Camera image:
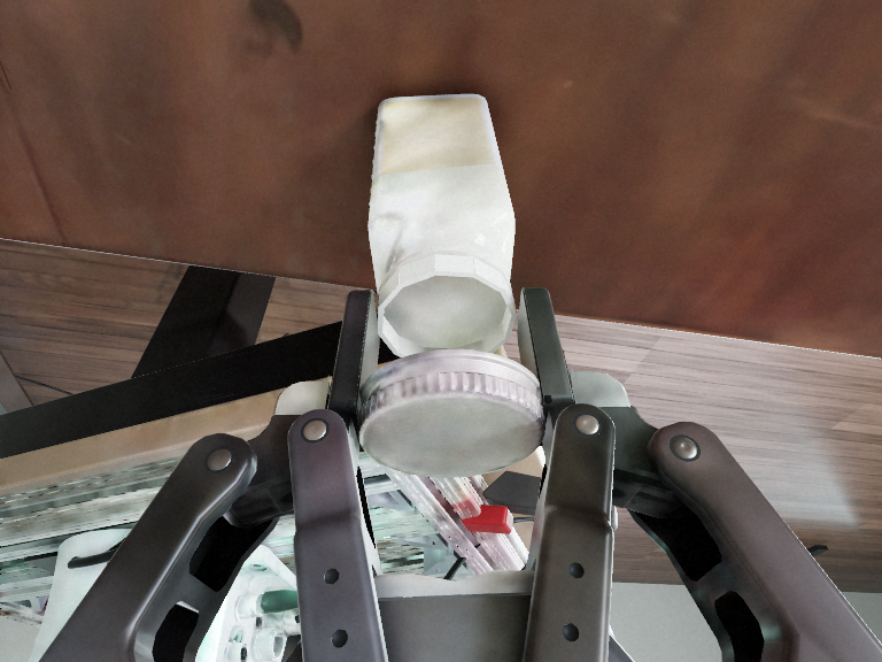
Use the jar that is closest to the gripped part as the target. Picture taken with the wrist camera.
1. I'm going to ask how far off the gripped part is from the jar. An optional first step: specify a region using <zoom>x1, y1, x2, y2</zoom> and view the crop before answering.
<zoom>310, 220, 580, 490</zoom>
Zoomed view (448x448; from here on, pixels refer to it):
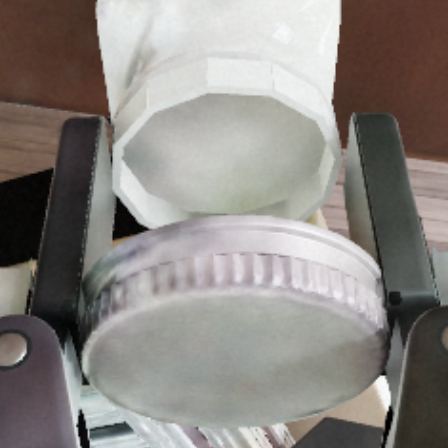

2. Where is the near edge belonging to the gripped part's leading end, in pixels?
[226, 212]

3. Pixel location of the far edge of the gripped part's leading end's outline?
[236, 373]

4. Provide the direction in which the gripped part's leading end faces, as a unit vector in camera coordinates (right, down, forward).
[-0.03, -0.78, 0.63]

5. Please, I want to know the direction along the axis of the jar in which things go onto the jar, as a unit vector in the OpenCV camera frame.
[-0.04, -0.73, 0.68]

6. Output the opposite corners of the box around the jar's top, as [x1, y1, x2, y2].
[111, 85, 341, 245]

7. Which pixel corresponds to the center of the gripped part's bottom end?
[232, 304]

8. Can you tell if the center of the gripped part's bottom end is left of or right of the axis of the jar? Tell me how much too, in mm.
left, 0.3 mm

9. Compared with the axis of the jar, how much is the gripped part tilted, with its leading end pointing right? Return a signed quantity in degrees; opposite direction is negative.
0

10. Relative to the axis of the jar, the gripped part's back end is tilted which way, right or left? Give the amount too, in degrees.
0 degrees

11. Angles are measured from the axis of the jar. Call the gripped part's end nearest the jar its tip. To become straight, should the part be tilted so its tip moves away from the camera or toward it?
It should be tilted so its tip moves away from the camera.

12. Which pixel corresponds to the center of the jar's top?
[226, 173]

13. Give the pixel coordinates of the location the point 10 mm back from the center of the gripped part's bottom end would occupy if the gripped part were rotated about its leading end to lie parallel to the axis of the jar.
[235, 365]

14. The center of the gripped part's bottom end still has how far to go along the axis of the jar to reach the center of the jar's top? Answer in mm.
25.9 mm

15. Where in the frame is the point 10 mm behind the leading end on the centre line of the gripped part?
[235, 367]

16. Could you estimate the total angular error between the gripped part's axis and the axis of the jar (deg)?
4 degrees
